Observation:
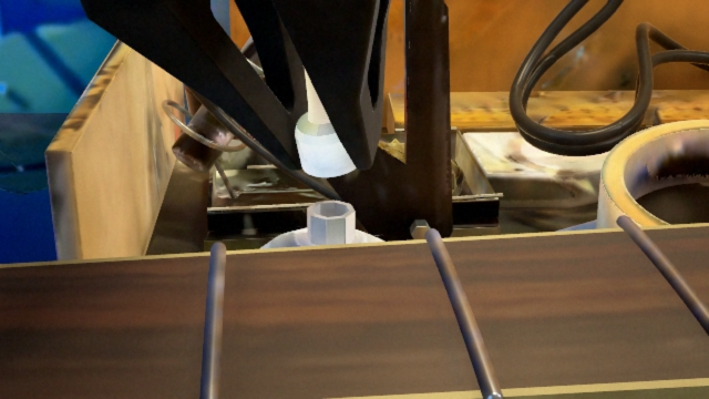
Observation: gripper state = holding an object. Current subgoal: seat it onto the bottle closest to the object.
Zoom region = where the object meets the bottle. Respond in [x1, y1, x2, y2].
[240, 30, 440, 230]
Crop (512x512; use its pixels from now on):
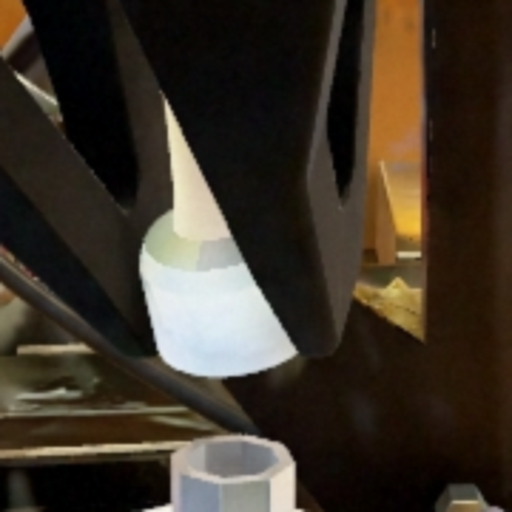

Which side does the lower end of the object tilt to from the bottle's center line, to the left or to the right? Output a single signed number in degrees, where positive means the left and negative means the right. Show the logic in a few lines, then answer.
Lower end at [238, 330]
10 mm back along its center line: [220, 244]
If it were straight, that would be at [238, 234]
The difference has a component of 17.4 px to the left
At about 10.32 px/mm, that's 17.4 / 10.32 = 1.7 mm
Its top leans asin(1.7 / 10) = 10° that way, so its lower end points to the right
Answer: -10

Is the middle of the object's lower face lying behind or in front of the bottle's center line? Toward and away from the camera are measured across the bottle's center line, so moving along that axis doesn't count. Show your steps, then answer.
Lower end at [238, 330], bottle at [232, 458]
Gap along the axis ≈ 12.7 mm
Pushed straight on, it lands at [239, 447]
Its miss has a component of 11.0 px away from the viewer
Scale that way ≈ 4.01 px/mm
Offset = 11.0 / 4.01 = 2.7 mm
Answer: Behind

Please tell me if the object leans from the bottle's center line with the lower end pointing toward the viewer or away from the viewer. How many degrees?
11° away
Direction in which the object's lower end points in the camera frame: [0.16, 0.81, 0.56]
